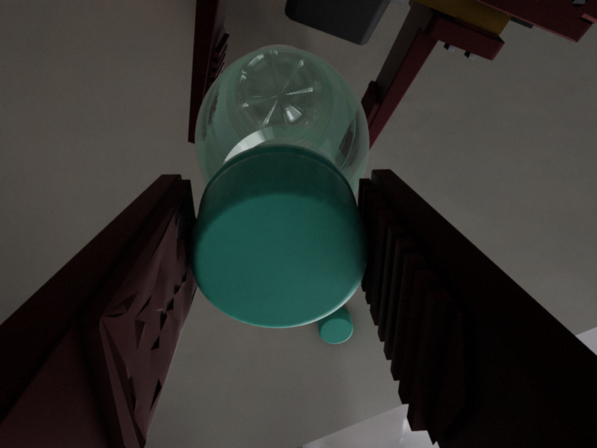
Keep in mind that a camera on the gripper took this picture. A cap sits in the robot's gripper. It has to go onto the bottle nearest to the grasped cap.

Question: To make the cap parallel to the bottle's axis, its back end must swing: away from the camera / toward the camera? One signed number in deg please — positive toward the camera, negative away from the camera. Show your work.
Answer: Leading end at [279, 218]
10 mm back along its center line: [279, 244]
If it were straight, that would be at [279, 240]
The difference has a component of 4.4 px away from the camera
At about 4.59 px/mm, that's 4.4 / 4.59 = 1.0 mm
Its back end leans asin(1.0 / 10) = 6° that way, so its leading end points toward the camera
Answer: 6
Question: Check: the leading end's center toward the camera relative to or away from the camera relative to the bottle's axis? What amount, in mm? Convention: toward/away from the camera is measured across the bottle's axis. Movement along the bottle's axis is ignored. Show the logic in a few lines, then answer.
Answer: Leading end at [279, 218], bottle at [286, 195]
Gap along the axis ≈ 12.4 mm
Pushed straight on, it lands at [278, 197]
Its miss has a component of 1.1 px away from the camera
Scale that way ≈ 3.82 px/mm
Offset = 1.1 / 3.82 = 0.3 mm
Answer: 0.3 mm away
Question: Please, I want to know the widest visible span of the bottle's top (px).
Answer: 138
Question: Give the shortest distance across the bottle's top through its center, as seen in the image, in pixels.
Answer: 128
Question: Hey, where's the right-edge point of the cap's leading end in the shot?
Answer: [355, 215]
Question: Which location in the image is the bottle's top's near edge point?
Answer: [283, 125]
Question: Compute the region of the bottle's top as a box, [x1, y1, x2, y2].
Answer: [216, 125, 354, 255]
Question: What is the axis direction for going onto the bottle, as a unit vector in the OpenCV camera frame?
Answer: [-0.05, -0.43, 0.90]
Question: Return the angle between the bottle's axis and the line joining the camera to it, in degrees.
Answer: 21
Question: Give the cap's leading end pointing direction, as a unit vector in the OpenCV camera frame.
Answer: [-0.06, -0.52, 0.86]
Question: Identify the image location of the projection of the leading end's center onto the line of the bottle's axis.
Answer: [287, 216]
